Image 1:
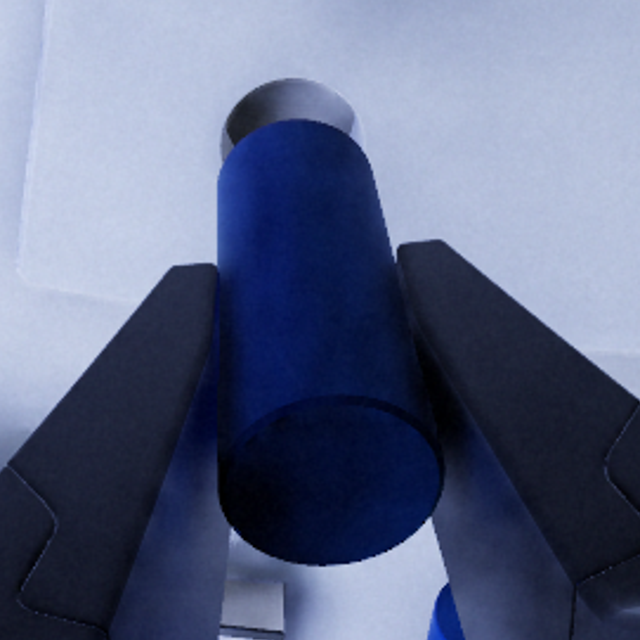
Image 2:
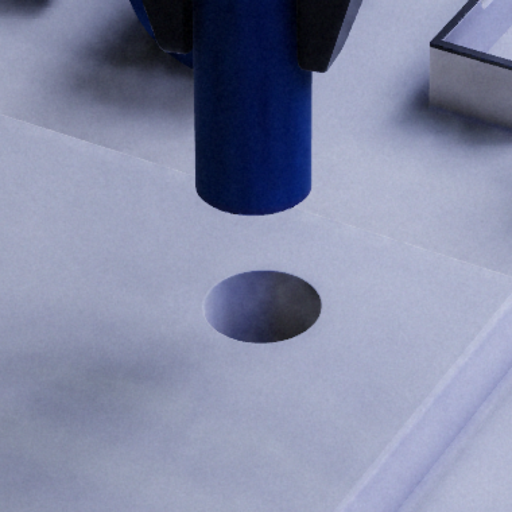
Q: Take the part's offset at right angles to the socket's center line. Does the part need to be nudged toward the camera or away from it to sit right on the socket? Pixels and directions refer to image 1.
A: Away from it
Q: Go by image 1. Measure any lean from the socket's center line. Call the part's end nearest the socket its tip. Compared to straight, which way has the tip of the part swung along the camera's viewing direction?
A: Toward the camera
